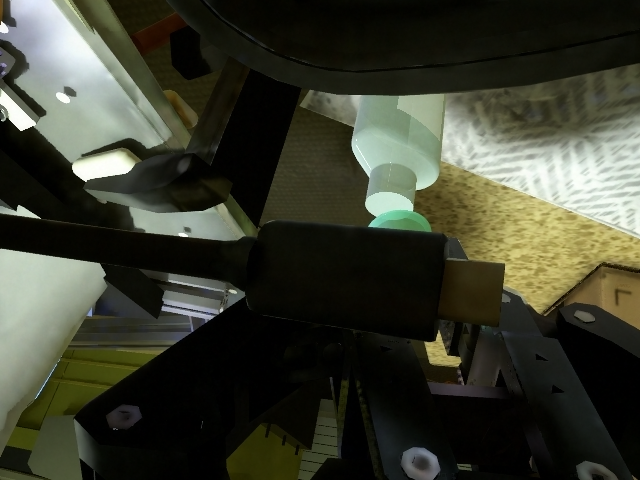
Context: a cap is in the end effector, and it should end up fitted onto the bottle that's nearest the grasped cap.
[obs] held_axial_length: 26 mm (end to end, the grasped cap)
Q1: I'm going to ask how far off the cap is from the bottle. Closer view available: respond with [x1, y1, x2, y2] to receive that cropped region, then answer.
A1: [340, 150, 490, 300]
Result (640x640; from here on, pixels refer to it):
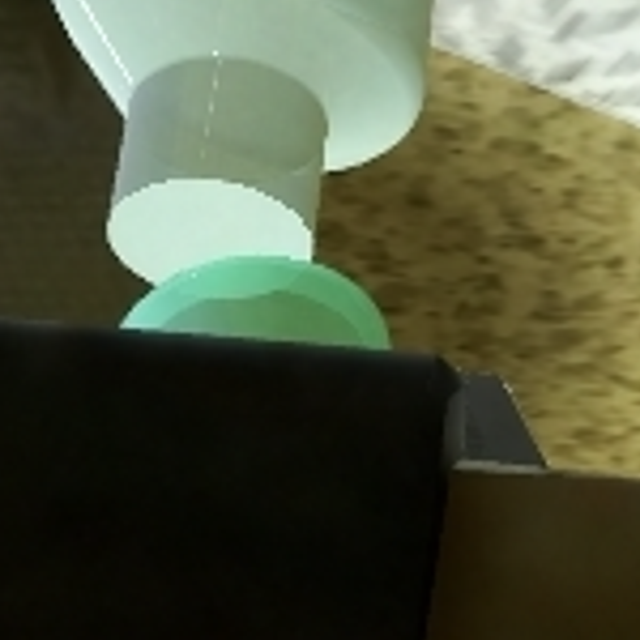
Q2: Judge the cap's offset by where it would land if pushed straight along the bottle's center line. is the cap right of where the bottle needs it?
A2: yes
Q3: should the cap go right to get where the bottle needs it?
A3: no
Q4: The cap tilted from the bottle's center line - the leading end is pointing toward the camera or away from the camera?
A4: Away
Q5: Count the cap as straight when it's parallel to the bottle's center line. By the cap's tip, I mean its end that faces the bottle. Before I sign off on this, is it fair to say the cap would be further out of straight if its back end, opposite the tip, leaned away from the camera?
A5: No
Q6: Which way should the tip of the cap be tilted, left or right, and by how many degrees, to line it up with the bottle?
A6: Right, 10 degrees
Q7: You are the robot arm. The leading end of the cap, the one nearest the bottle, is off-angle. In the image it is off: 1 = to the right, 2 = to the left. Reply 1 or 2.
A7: 2
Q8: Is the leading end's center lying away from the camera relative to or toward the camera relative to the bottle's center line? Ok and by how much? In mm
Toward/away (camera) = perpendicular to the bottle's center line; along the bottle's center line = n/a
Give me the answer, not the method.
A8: 3 mm toward
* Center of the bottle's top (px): (209, 241)
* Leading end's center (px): (248, 358)
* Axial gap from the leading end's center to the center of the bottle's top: 13 mm
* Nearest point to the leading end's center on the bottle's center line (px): (190, 370)
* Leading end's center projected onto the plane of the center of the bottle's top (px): (266, 227)
